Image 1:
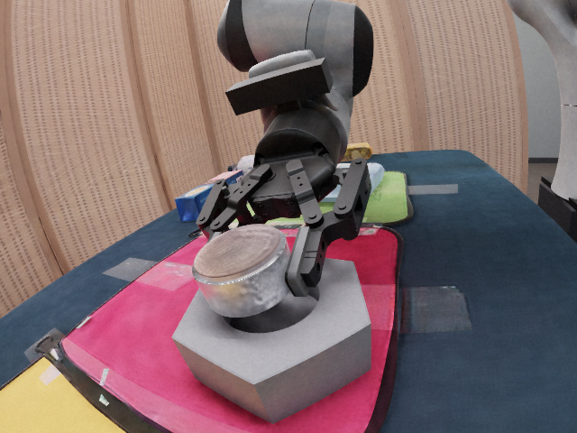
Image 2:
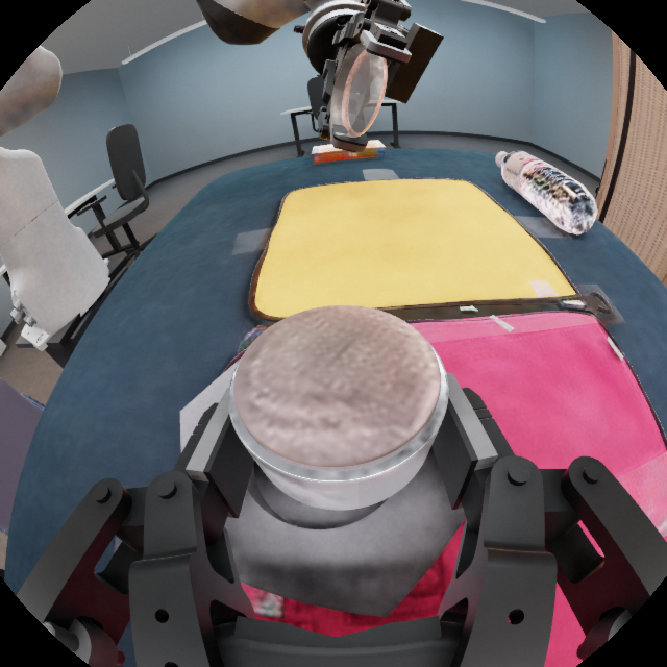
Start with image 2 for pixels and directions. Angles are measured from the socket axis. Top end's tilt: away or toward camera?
away
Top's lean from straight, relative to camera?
6° away from the camera.
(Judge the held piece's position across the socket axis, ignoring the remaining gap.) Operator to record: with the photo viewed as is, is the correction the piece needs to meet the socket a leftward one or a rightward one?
Leftward
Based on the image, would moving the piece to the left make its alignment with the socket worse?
No
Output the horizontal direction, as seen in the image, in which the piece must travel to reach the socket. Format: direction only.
left
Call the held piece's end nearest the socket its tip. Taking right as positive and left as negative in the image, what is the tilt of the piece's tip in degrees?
-5°
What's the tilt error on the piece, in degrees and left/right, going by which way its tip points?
5° left
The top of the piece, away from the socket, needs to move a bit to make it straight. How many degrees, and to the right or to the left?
5° to the left
